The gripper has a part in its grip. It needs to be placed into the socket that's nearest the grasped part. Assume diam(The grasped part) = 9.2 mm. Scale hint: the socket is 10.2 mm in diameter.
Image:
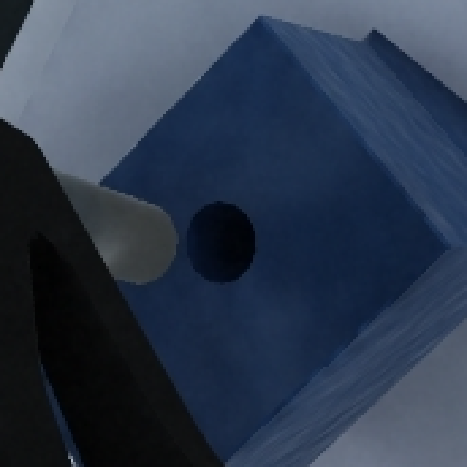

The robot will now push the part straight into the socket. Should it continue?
Not yet. Swing the part's tail end 8 degrees down in the image and 2 degrees away from the camera, pivoting on its leading end. Move the part 1.5 mm away from the camera. Then slide it straight in.

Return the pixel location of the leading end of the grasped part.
(145, 244)

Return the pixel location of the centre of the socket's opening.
(220, 242)

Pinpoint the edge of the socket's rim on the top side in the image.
(220, 201)

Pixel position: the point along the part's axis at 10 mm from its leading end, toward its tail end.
(102, 231)

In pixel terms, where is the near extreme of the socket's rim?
(256, 242)

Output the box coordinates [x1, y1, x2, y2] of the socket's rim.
[186, 202, 255, 283]

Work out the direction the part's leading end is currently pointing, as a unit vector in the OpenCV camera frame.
[0.47, 0.36, 0.80]

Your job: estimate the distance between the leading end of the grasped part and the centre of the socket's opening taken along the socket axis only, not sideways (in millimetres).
20.9 mm

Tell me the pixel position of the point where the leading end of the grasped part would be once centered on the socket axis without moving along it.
(134, 242)

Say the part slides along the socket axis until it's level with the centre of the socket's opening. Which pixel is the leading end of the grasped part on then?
(230, 244)
